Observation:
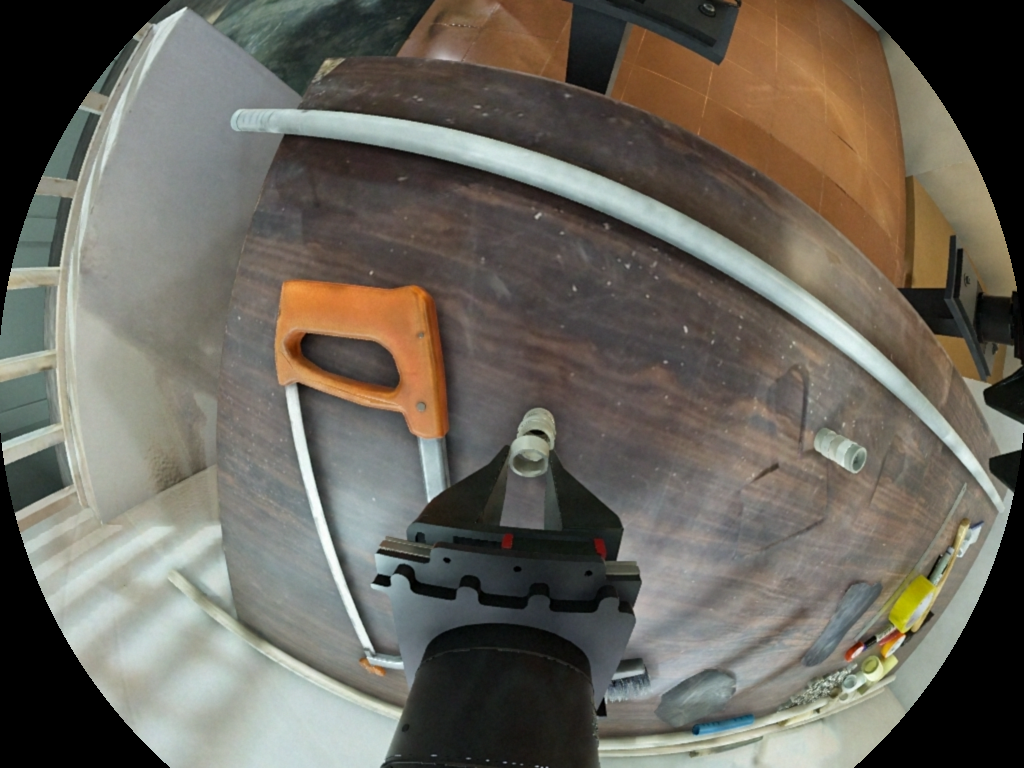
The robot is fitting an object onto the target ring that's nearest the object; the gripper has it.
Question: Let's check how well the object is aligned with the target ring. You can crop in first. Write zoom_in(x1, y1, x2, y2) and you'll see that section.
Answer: zoom_in(470, 380, 570, 480)
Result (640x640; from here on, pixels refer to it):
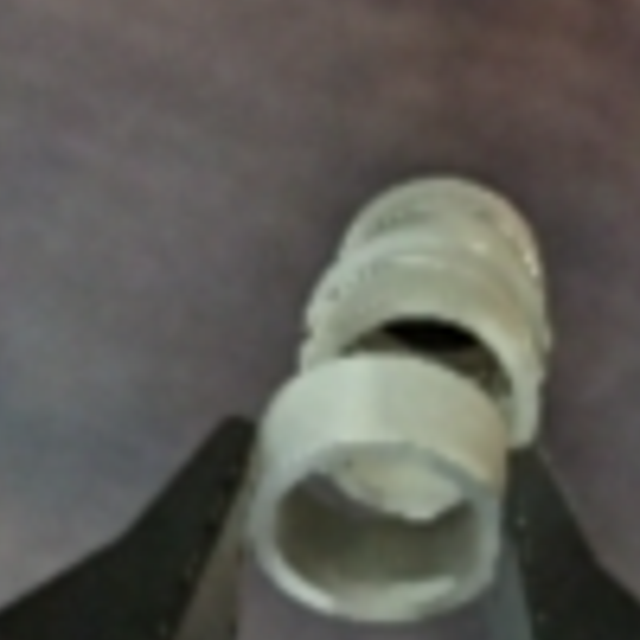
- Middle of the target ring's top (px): [419, 407]
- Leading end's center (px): [385, 448]
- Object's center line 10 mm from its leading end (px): [377, 531]
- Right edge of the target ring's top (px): [539, 410]
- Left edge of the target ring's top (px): [298, 403]
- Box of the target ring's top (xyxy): [299, 293, 538, 517]
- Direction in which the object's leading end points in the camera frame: [0.10, -0.53, 0.84]
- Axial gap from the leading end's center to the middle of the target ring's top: 9.9 mm
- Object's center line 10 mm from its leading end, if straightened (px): [383, 492]
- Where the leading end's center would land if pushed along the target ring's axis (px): [387, 407]
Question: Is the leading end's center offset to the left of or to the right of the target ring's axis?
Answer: Left
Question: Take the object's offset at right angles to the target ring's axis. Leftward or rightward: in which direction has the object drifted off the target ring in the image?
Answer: Leftward
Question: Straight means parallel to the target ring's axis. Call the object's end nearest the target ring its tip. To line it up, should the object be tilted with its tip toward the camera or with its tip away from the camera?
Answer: Tilt it 22° with its tip away from the camera.
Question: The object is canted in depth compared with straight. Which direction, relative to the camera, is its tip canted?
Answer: Toward the camera
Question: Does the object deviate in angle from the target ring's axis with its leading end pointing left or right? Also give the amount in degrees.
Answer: 2° right
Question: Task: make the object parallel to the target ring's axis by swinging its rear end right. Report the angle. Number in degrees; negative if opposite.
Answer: +2
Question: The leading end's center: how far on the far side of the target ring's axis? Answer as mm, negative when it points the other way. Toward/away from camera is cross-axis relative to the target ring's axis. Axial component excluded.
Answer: +0.1
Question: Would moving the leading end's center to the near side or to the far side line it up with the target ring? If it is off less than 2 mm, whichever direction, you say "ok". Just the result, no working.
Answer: ok
